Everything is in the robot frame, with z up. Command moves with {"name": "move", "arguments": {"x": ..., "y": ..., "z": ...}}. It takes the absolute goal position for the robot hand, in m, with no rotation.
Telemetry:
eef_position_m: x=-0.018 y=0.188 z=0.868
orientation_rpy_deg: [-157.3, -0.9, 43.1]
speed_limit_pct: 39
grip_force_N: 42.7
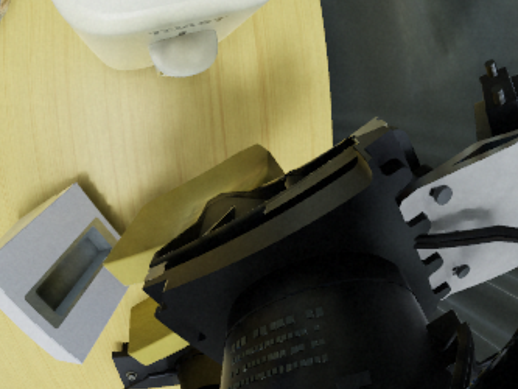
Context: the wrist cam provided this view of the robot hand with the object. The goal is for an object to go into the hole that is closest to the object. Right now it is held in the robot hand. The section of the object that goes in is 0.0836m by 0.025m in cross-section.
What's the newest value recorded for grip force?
42.7 N
